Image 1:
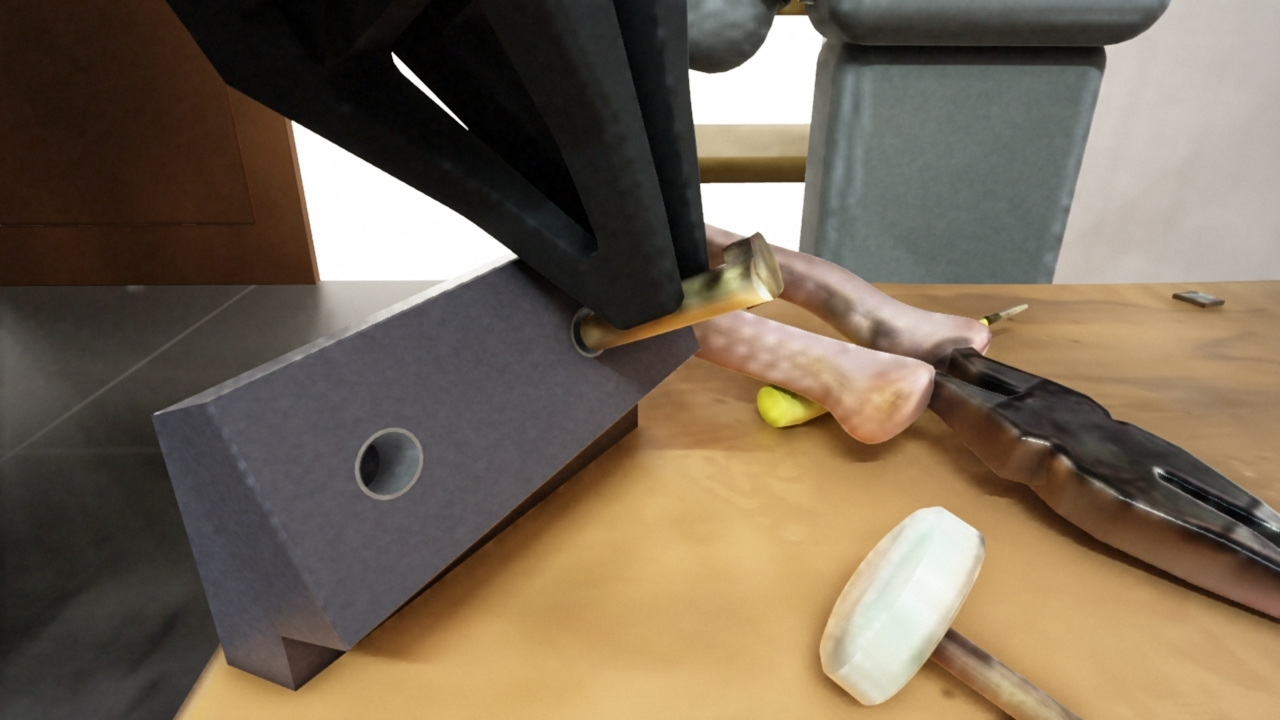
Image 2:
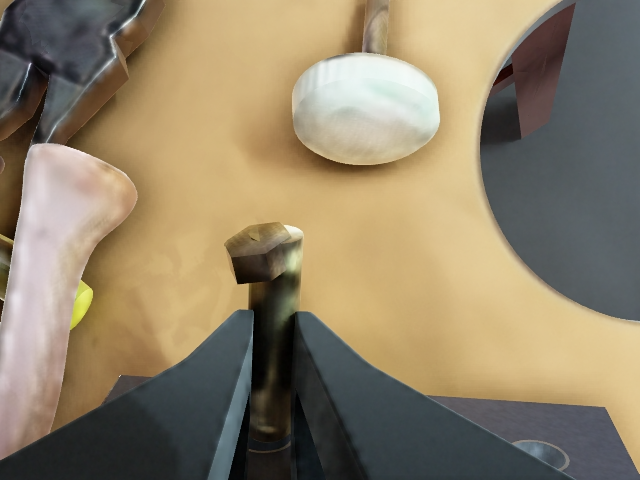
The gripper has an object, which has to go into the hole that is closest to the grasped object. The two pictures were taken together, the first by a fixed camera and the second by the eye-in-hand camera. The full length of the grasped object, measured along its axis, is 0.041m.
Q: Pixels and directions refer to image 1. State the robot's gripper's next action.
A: Swing the object's rear end 4 degrees toward the bottom of the picture and 2 degrees away from the viewer, pivoting on its leading end. Move the object 1 mm away from the viewer. Then slide it straight in.
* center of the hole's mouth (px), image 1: (590, 331)
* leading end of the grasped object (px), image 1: (592, 332)
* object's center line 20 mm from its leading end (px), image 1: (670, 306)
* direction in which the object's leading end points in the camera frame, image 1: [-0.73, 0.20, 0.66]
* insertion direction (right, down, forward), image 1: [-0.77, 0.13, 0.62]
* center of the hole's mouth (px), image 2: (263, 436)
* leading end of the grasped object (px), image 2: (267, 432)
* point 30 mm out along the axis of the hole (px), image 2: (265, 286)
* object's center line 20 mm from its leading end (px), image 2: (269, 339)
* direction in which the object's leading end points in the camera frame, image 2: [-0.05, 0.91, 0.42]
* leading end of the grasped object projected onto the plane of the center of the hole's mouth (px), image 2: (267, 436)
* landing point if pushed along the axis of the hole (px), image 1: (588, 332)
